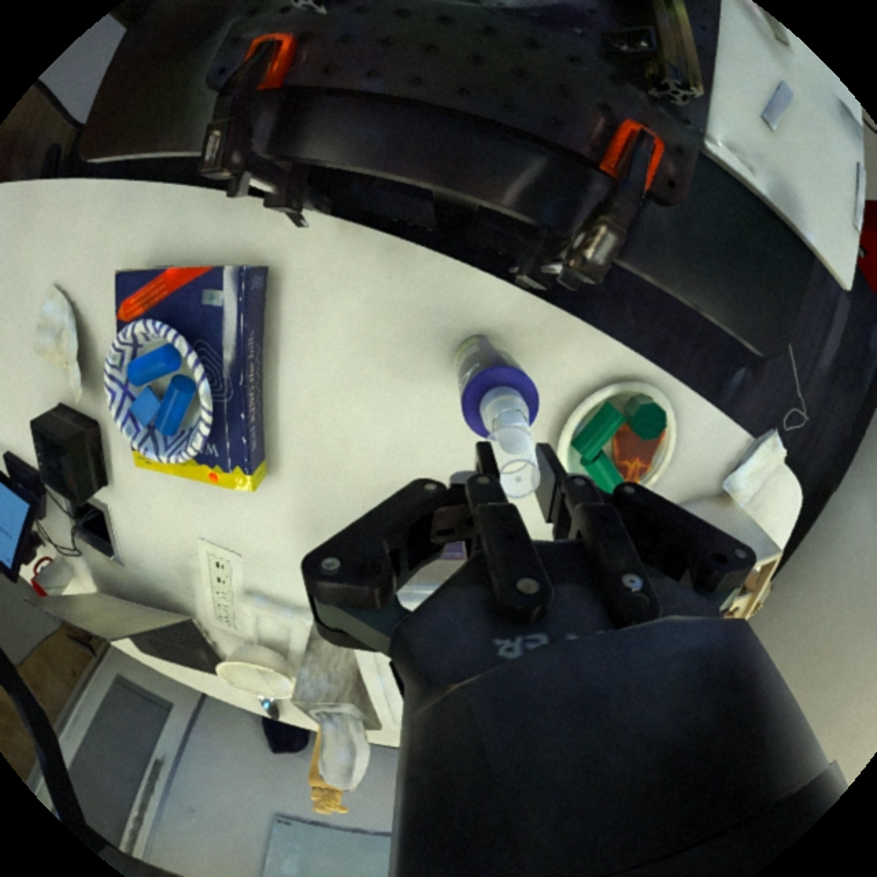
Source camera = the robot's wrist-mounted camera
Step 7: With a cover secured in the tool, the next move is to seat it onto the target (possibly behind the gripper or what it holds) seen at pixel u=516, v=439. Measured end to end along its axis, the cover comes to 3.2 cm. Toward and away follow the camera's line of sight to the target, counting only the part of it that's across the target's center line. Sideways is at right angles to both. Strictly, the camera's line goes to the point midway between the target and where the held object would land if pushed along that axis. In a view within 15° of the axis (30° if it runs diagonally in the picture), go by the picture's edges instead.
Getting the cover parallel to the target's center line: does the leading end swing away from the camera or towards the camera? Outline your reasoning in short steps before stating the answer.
If it were straight, the cover would be seen about 28° from end-on
It's seen about 25° from end-on
Its back end leans 28 - 25 = 3° towards the camera, so its leading end points away from the camera
Final answer: Towards
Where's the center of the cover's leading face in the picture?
[508, 450]
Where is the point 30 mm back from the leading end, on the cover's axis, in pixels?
[518, 478]
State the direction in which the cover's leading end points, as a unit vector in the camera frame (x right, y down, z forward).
[0.03, -0.36, 0.93]
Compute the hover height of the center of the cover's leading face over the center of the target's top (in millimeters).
4.3 mm
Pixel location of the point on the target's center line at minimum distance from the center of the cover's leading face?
[517, 443]
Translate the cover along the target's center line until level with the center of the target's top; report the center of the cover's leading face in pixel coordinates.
[506, 446]
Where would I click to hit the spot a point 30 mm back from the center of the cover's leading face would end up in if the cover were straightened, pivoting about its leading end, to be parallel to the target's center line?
[518, 481]
